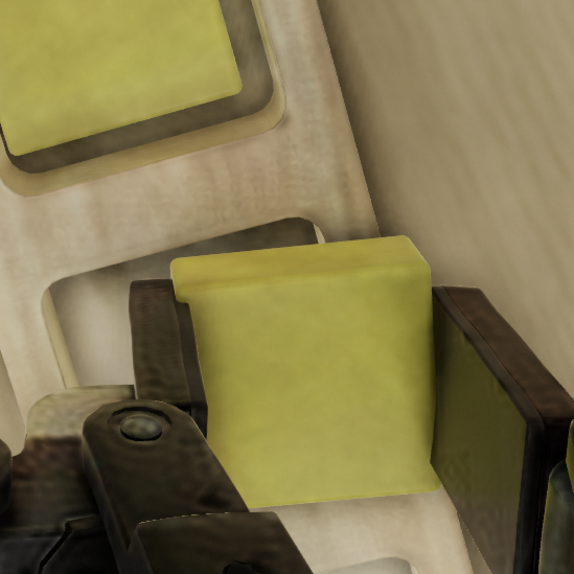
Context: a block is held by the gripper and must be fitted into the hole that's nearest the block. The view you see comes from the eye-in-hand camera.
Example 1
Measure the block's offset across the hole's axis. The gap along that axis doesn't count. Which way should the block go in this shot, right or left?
It should go left.
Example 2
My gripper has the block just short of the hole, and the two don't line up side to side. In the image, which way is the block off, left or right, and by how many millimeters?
Right, 11.8 mm
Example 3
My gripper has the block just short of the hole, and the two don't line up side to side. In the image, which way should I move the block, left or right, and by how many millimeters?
Left, 11.8 mm
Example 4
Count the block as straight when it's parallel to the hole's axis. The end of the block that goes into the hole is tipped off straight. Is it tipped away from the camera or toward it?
toward
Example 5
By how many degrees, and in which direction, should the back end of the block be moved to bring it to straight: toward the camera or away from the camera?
4.2°, toward the camera
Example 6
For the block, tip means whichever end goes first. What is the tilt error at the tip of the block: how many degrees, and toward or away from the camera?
4.2° toward the camera
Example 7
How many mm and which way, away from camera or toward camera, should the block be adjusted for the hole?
1.4 mm away from the camera.
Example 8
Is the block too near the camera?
Yes
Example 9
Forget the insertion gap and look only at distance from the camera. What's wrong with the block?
Too close to the camera.
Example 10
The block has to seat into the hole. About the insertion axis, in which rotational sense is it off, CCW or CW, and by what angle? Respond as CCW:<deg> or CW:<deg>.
CW:10.1
